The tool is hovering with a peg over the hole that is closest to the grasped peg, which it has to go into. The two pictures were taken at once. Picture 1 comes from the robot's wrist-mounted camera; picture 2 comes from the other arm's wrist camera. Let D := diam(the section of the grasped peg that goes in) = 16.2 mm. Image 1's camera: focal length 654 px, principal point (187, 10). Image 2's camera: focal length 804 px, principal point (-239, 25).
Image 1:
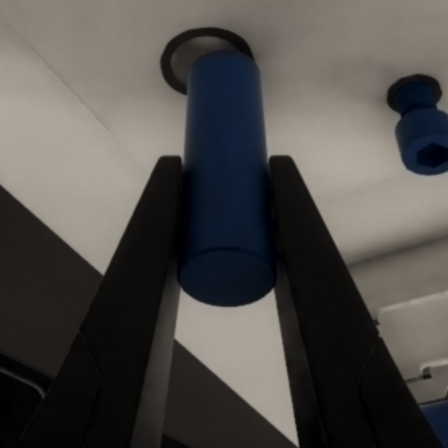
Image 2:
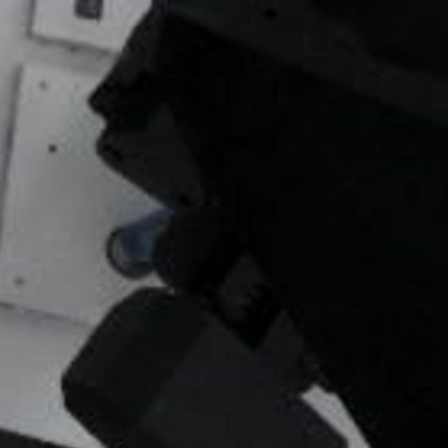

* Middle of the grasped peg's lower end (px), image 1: (224, 76)
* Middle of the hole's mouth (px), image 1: (207, 65)
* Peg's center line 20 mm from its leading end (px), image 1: (225, 142)
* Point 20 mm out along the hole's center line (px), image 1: (205, 128)
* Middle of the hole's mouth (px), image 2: (131, 252)
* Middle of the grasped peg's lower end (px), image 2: (139, 240)
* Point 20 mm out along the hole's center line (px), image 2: (151, 245)
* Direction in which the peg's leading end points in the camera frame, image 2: [0.04, 0.41, 0.91]
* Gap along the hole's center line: 5.7 mm
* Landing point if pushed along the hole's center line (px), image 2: (133, 243)
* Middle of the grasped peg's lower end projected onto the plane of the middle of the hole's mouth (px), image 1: (224, 60)
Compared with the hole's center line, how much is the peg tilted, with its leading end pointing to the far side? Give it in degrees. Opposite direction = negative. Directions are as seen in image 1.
1
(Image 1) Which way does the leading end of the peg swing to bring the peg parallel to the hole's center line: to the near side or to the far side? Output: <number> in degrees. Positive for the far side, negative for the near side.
-1
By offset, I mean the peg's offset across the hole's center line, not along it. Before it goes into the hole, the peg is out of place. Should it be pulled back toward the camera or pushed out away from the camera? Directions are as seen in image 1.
Pushed out
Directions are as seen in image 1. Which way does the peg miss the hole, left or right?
right
